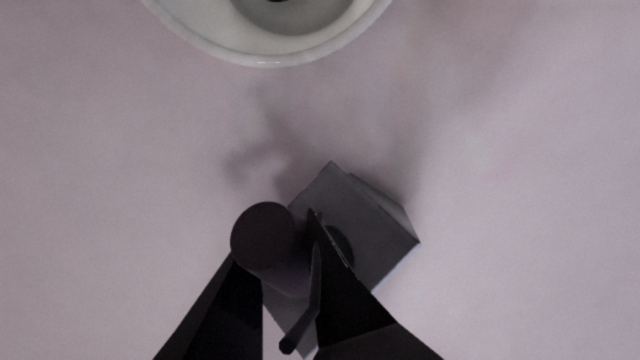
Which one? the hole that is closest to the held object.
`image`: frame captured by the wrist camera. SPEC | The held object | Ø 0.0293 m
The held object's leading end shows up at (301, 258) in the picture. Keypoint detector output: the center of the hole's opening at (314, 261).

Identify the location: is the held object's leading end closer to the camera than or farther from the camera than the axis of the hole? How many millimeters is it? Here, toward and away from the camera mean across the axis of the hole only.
2.1 mm farther

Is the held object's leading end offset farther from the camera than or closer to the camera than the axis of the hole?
Farther

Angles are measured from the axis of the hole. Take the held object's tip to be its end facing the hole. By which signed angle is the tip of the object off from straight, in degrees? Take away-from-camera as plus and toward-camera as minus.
+2°

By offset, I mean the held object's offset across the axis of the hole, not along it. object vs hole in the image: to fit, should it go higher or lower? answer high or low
low

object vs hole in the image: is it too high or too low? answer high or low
high

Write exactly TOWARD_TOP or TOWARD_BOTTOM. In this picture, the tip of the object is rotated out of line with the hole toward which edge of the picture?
TOWARD_BOTTOM

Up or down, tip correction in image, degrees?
Up 12°
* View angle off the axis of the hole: 19°
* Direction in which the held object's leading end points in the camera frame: [0.29, 0.42, 0.86]
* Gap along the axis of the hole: 10.2 mm
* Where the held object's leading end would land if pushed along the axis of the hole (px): (309, 258)
